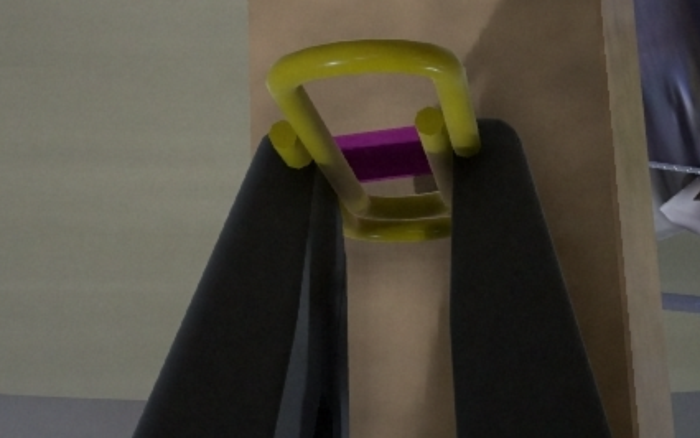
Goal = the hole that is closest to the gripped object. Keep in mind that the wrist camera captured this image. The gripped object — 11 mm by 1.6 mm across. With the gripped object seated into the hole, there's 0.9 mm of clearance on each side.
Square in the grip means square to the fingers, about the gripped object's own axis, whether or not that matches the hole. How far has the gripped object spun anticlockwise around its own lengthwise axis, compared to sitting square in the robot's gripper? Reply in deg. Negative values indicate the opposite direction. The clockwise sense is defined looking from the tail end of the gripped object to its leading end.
2.1
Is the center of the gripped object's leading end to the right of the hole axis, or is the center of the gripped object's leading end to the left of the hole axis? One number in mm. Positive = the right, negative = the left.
2.8
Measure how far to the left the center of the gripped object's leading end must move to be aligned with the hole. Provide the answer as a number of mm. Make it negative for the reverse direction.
2.8
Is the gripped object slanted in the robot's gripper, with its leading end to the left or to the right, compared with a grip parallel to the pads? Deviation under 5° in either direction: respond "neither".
neither
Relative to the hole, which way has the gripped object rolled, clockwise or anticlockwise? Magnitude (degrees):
clockwise, 0.5°
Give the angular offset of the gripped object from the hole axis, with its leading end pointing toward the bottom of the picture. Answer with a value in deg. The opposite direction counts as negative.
-5.9
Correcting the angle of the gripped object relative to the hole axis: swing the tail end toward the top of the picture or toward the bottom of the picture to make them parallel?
up
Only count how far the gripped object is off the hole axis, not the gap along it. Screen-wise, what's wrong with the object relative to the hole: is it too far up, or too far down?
It's too far down on the screen.
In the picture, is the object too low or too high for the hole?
It's too low in the picture.
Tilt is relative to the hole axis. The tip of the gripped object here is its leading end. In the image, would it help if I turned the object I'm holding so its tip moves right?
Yes
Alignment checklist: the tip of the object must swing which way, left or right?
right
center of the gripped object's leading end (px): (420, 231)
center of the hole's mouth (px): (388, 154)
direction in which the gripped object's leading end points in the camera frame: [0.13, 0.22, 0.97]
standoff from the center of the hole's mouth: 1.9 mm
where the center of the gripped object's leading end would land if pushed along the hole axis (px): (427, 238)
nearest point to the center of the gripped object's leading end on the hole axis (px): (381, 146)
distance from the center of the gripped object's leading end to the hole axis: 7.1 mm
